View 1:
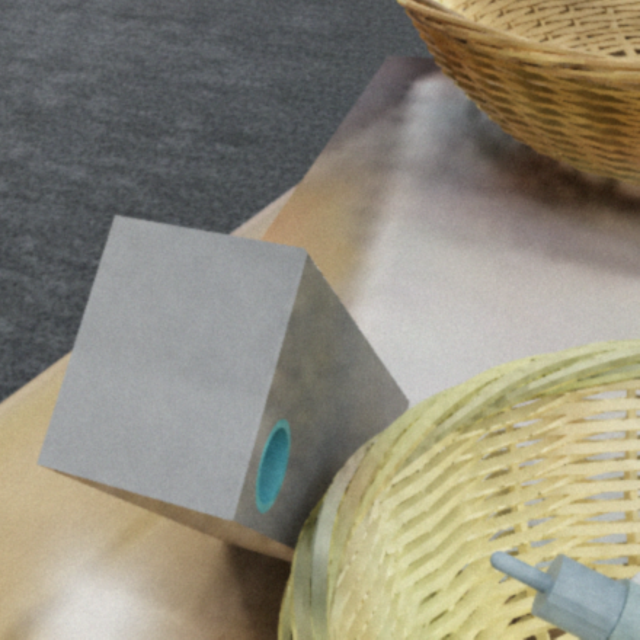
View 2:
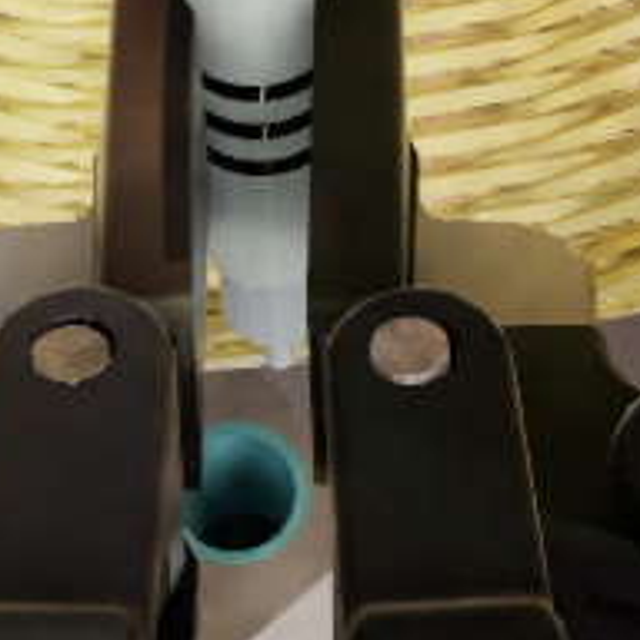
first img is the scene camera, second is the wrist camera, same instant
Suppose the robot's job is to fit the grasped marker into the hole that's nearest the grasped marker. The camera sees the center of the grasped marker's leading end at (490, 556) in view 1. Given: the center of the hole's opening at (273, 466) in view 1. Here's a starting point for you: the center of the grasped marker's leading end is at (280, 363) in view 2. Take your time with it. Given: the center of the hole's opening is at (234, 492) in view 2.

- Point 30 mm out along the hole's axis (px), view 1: (472, 518)
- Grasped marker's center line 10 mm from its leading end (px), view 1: (560, 591)
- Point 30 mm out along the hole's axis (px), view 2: (222, 390)
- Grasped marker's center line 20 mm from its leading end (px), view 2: (269, 209)
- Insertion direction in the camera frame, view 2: [0.02, 0.45, 0.89]
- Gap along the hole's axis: 33.8 mm
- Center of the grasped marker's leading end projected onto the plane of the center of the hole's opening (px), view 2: (286, 481)
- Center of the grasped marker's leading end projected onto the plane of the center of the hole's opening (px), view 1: (261, 492)

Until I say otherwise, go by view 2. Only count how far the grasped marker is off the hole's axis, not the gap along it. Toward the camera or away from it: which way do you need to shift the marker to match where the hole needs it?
Toward

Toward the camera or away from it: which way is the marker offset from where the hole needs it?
Away

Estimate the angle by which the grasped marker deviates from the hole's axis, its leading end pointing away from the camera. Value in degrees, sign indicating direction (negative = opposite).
-19

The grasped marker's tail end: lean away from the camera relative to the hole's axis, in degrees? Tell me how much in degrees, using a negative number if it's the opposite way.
+19

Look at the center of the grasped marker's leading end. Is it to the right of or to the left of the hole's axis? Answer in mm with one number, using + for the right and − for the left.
+5.3

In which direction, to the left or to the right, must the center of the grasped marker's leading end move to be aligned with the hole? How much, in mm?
5.3 mm left

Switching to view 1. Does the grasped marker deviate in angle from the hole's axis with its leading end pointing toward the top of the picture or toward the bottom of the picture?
Up

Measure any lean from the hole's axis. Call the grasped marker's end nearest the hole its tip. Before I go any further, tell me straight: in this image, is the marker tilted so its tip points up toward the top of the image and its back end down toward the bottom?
Yes
